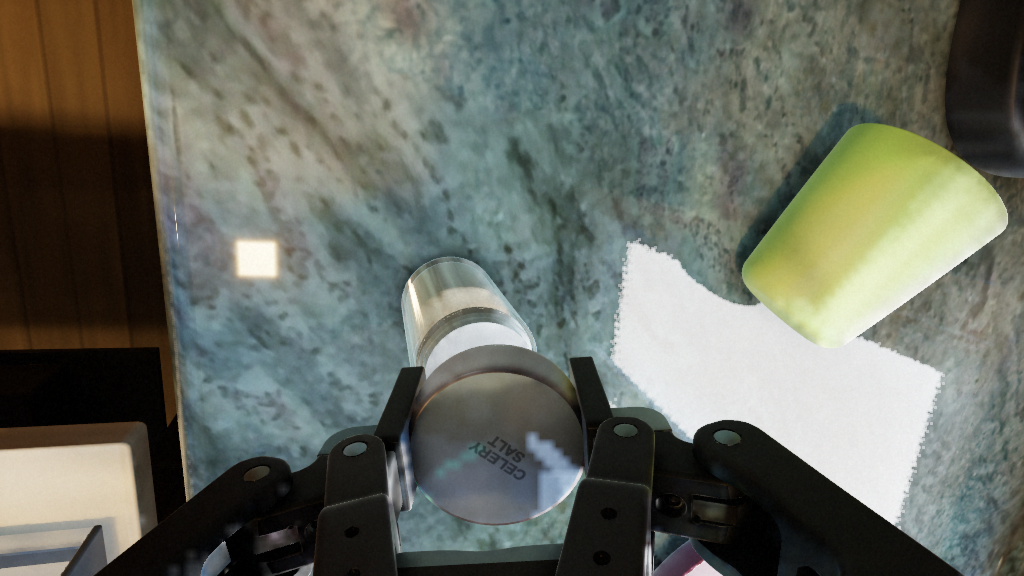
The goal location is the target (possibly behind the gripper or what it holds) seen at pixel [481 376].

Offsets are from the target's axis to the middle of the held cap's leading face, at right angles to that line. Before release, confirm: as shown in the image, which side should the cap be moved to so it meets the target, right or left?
Right

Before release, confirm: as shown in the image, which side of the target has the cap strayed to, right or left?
Left

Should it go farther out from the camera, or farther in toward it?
Farther out from the camera, 2 mm.

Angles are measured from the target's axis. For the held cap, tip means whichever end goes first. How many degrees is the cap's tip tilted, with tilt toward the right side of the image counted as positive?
12°

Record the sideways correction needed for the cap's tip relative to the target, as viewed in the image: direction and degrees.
Left, 12°
